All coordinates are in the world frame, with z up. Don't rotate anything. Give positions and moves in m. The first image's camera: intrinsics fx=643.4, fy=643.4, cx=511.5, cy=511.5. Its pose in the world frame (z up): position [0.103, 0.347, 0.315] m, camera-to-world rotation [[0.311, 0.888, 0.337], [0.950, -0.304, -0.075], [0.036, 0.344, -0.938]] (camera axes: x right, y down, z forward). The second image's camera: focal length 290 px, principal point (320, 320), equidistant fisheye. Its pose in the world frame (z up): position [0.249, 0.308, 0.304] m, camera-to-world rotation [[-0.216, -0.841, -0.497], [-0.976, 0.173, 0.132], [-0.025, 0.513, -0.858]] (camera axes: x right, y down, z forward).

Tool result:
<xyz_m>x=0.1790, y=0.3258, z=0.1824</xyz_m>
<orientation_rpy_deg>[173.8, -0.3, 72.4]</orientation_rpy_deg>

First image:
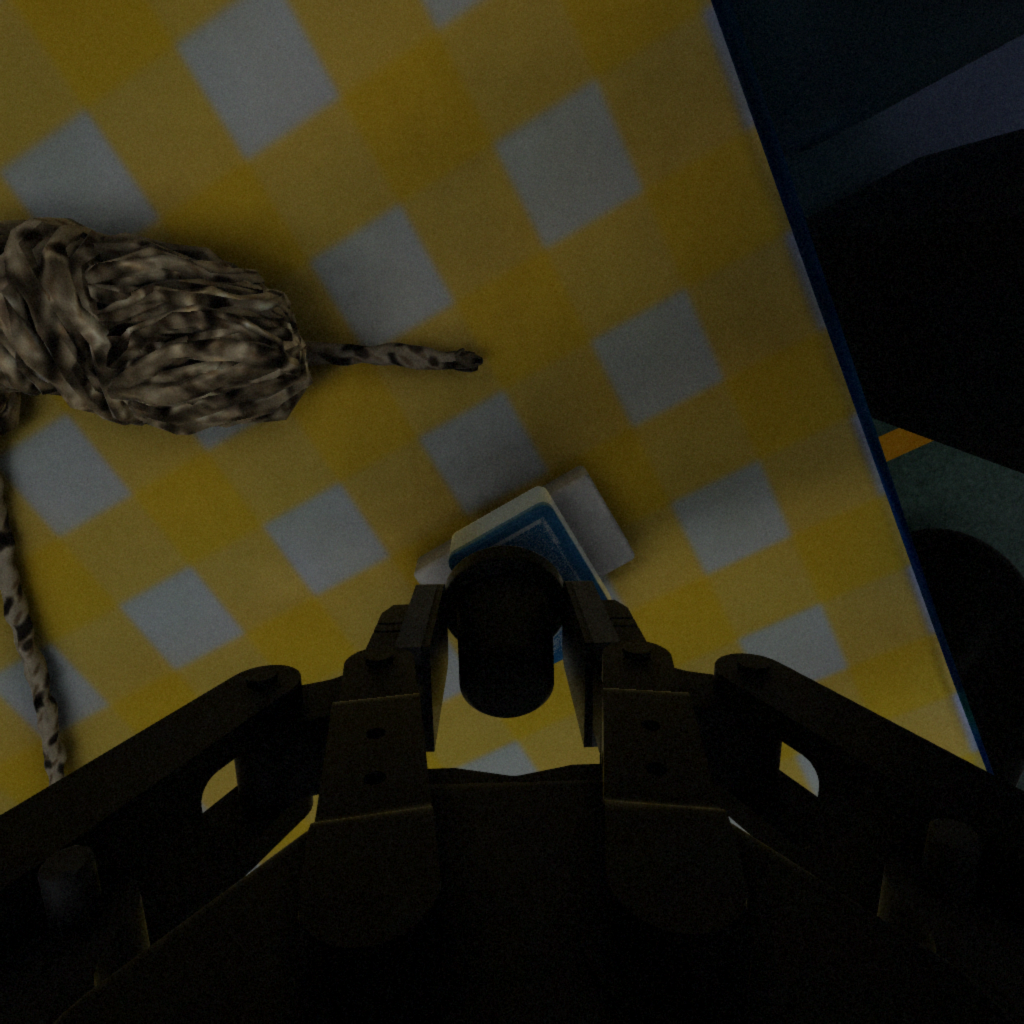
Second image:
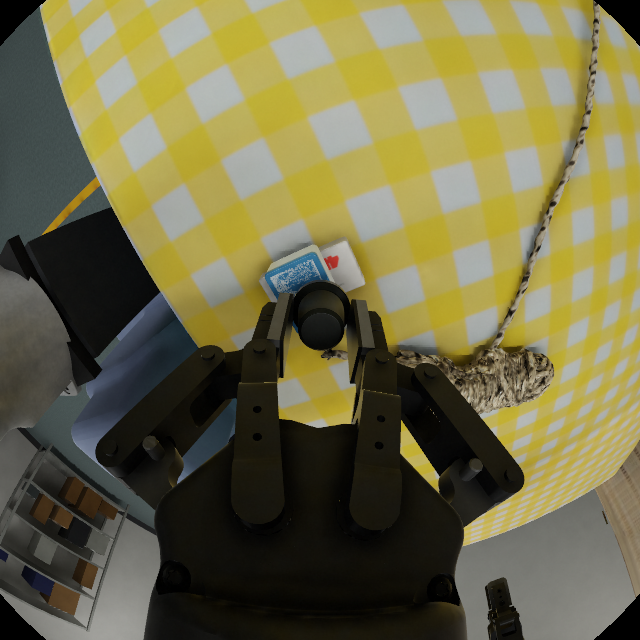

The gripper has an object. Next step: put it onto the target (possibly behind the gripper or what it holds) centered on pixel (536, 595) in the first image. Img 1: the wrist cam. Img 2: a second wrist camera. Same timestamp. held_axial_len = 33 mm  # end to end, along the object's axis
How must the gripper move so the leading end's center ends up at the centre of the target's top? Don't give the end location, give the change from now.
x=0.0055, y=0.0073, z=-0.0045
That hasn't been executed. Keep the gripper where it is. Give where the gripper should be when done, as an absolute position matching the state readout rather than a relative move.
x=0.1790, y=0.3258, z=0.1824
